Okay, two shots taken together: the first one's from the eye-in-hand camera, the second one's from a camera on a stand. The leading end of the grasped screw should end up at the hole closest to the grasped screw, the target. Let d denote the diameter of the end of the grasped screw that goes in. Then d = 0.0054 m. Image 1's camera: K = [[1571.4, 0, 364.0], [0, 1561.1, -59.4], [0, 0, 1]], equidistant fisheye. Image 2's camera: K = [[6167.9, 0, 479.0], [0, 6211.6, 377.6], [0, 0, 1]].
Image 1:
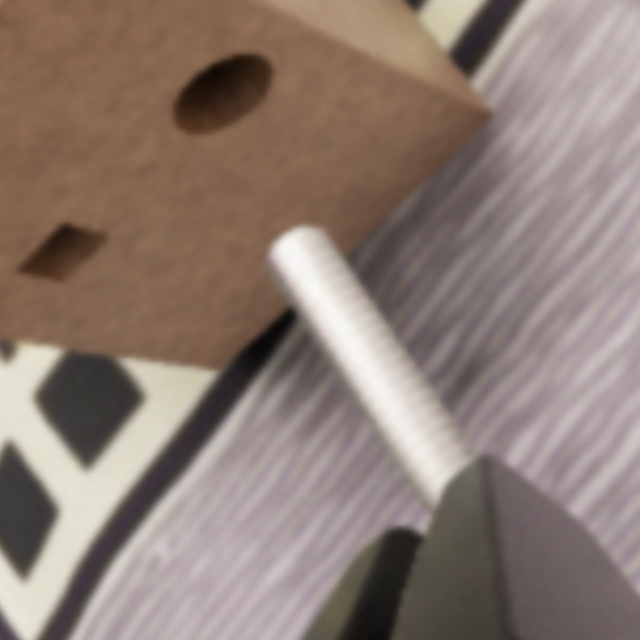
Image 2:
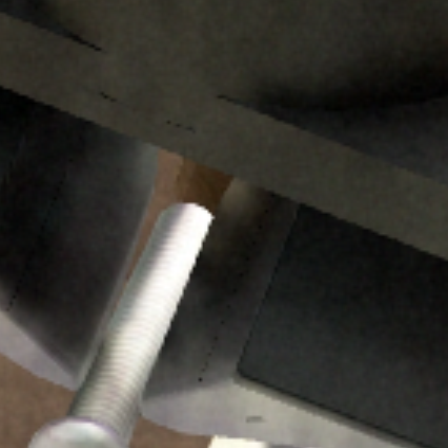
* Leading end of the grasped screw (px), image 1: [290, 242]
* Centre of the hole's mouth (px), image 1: [223, 94]
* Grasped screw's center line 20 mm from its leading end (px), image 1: [426, 445]
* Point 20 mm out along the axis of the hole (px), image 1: [343, 272]
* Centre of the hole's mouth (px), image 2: [227, 183]
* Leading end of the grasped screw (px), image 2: [188, 228]
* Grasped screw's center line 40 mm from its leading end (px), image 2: [95, 432]
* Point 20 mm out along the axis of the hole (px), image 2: [199, 265]
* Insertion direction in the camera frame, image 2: [0.08, -0.38, 0.92]
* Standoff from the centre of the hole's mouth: 15 mm
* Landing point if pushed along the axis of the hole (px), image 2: [210, 166]
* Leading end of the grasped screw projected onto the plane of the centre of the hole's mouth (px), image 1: [203, 108]
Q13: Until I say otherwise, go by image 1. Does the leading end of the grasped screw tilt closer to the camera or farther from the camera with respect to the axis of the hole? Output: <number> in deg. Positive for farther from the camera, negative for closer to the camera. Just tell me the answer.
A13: -5
